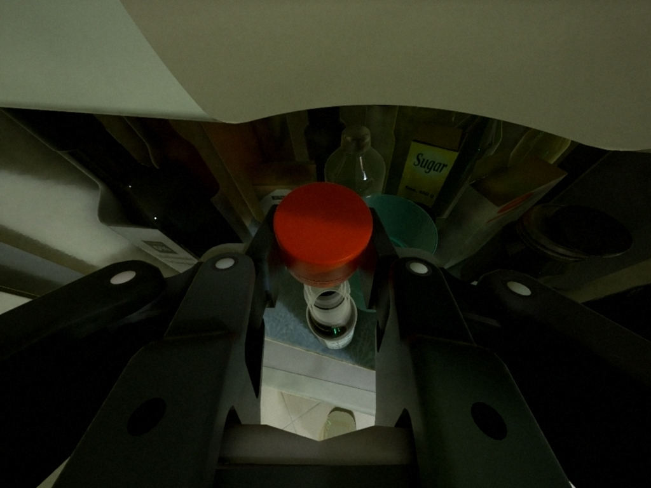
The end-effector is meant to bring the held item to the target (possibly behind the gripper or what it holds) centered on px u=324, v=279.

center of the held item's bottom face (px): [322, 250]
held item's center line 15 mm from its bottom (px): [323, 230]
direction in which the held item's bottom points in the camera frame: [-0.03, 0.47, 0.88]
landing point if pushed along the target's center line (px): [329, 290]

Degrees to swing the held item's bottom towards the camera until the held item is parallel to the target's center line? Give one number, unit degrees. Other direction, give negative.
5

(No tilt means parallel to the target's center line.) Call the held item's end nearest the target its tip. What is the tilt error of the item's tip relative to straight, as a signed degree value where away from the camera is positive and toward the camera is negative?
+5°

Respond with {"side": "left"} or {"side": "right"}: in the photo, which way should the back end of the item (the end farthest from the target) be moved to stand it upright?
{"side": "left"}

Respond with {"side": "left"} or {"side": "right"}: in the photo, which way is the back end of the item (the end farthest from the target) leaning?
{"side": "right"}

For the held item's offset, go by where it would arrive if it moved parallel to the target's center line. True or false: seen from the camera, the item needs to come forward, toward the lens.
False
